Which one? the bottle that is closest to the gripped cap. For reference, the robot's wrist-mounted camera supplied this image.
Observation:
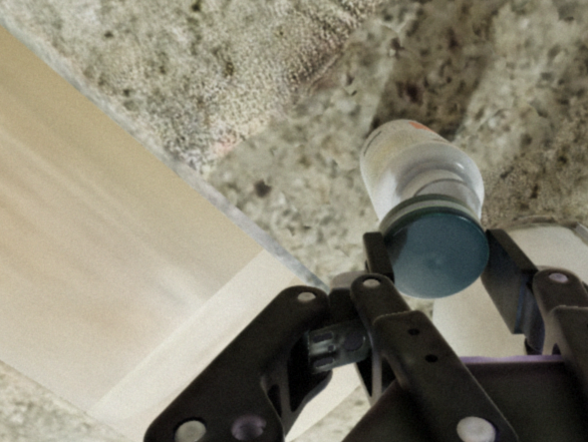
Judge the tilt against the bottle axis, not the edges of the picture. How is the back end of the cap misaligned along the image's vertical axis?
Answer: Tilted down
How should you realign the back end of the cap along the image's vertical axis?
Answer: Tilt it up
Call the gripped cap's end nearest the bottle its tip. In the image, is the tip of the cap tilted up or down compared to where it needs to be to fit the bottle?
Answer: up
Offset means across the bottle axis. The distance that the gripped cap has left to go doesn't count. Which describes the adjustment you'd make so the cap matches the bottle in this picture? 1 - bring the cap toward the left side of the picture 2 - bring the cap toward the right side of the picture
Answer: 2
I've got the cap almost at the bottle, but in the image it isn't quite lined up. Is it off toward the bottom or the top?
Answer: bottom
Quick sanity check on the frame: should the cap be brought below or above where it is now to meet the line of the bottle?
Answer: Above
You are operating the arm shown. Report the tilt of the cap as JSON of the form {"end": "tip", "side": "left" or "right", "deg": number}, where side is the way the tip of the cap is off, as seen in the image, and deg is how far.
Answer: {"end": "tip", "side": "right", "deg": 4}
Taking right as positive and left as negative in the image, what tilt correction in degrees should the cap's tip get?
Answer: -4°
